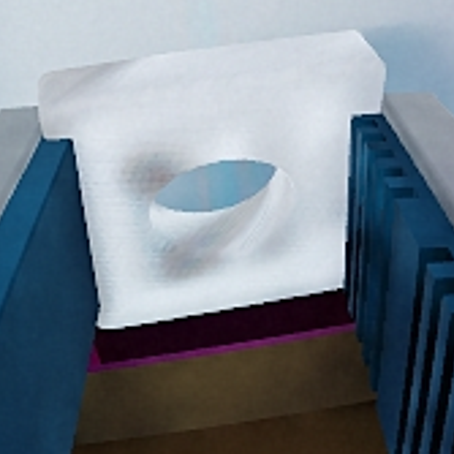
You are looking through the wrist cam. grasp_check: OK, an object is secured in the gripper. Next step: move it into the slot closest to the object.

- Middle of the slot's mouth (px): [227, 309]
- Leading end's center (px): [221, 291]
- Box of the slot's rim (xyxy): [68, 251, 395, 369]
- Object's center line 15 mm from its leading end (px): [217, 187]
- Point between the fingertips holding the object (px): [220, 203]
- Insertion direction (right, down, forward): [0.20, 0.83, 0.51]
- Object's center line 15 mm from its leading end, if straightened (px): [196, 180]
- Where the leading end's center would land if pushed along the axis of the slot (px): [226, 311]

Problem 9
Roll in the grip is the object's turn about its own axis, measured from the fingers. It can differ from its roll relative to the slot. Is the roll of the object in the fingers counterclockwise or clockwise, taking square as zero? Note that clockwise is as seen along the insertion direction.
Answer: Counterclockwise

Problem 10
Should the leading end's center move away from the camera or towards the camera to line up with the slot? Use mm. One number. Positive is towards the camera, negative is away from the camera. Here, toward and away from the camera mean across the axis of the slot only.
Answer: -0.4

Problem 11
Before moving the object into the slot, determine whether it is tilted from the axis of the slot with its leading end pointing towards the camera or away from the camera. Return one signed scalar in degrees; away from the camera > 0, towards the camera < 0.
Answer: 7.7

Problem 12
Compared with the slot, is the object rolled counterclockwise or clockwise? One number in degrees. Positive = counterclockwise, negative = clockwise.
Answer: 9.2

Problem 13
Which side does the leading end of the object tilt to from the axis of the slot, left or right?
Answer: Left
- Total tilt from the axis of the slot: 10.7°
